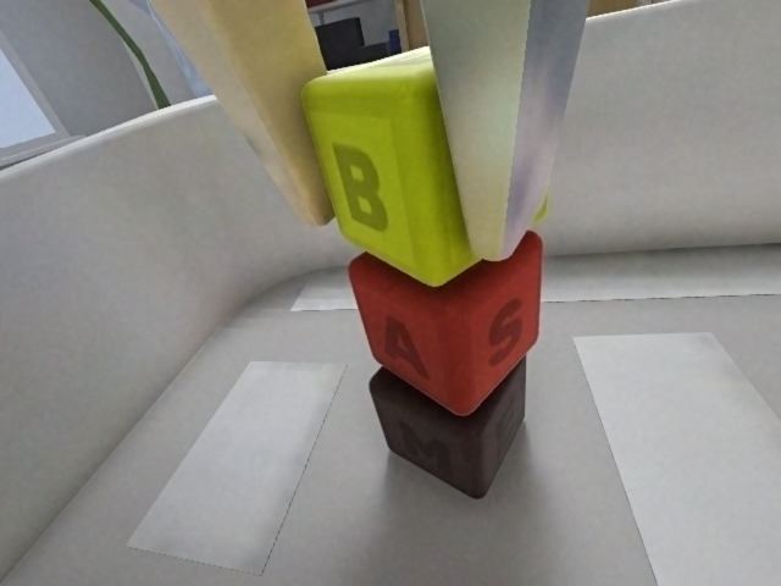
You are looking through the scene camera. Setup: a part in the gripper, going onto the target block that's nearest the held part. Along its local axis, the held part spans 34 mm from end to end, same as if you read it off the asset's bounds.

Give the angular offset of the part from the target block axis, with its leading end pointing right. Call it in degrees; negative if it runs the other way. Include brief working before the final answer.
Leading end at (439, 232)
30 mm back along its center line: (421, 85)
If it were straight, that would be at (421, 85)
The difference has a component of 0.9 px right
At about 5.61 px/mm, that's 0.9 / 5.61 = 0.2 mm
Its tail end leans asin(0.2 / 30) = 0° that way
=> 0

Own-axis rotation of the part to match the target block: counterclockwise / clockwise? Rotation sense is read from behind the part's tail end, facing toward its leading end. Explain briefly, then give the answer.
Across its leading end, its midline runs from (382, 265) to (488, 204)
Matched to the target block, that would run from (388, 268) to (482, 203)
So it's rolled about 6° clockwise
=> Counterclockwise

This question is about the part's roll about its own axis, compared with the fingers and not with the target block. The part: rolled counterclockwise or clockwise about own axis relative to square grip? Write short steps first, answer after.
Across its leading end, its midline runs from (382, 265) to (488, 204)
Square in the fingers, that would run from (397, 271) to (473, 201)
So it's rolled about 16° clockwise
=> Clockwise

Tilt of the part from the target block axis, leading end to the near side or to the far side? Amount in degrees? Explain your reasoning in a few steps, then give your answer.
If it were straight, the part would be seen about 63° from end-on
It's seen about 62° from end-on
Its tail end leans 63 - 62 = 1° to the near side, so its leading end points to the far side
=> 1° to the far side

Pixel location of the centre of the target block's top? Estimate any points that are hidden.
(440, 245)

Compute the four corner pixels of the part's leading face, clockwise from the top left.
(342, 242), (441, 191), (548, 221), (436, 296)

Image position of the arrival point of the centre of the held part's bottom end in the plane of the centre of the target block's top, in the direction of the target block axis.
(440, 243)

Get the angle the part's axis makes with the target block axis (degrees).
2
